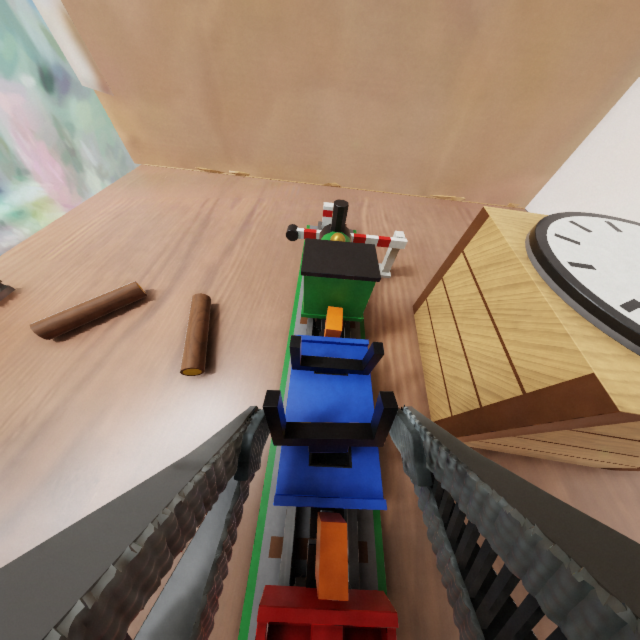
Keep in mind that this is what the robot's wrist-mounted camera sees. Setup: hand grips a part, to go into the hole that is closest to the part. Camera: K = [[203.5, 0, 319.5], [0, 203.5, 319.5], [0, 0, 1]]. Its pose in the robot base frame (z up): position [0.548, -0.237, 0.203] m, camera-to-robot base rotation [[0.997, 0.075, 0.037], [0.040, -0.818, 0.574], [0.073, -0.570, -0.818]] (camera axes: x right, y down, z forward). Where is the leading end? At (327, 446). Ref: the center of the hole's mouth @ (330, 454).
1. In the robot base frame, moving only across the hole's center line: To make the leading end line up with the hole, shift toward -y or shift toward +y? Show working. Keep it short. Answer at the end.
Move to the right ≈ 2.5 mm, along [1.00, 0.04, 0.00]
Move toward the bottom of the picture ≈ 3.3 mm, along [0.04, -1.00, 0.00]
y: 2.5 × 0.04 + 3.3 × -1.0 = -3.2 mm
=> -y
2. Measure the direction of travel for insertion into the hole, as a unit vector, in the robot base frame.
[0.00, 0.00, -1.00]
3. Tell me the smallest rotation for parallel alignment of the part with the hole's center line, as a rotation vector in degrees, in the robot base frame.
[19, 5, 0]
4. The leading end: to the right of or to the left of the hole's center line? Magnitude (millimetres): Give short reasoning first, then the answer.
Leading end at (327, 446), hole at (330, 454)
Gap along the axis ≈ 10.0 mm
Pushed straight in, it lands at (325, 447)
Its miss has a component of 4.4 px to the left
Scale that way ≈ 1.75 px/mm
Offset = 4.4 / 1.75 = 2.5 mm
=> 2.5 mm left
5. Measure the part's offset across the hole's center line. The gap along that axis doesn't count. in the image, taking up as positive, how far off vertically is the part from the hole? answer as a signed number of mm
+3.3 mm
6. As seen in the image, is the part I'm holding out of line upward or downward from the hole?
upward
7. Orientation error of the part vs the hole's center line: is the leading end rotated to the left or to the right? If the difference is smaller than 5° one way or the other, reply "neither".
neither
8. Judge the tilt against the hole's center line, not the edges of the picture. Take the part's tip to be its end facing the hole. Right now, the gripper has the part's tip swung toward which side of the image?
Right
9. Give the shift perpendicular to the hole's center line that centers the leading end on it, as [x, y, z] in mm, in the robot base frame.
[2.6, -3.2, 0.0]
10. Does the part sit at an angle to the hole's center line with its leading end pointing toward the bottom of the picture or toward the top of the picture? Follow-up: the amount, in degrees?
20° down
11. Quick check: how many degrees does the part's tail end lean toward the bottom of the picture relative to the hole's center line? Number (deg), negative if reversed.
-20
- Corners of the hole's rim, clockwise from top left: (311, 443), (349, 445), (350, 465), (310, 463)
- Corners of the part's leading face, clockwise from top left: (309, 438), (345, 438), (346, 453), (309, 453)
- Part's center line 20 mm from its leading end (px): (328, 427)
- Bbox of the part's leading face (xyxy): [309, 438, 346, 453]
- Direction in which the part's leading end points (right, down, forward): [0.00, 0.81, 0.58]
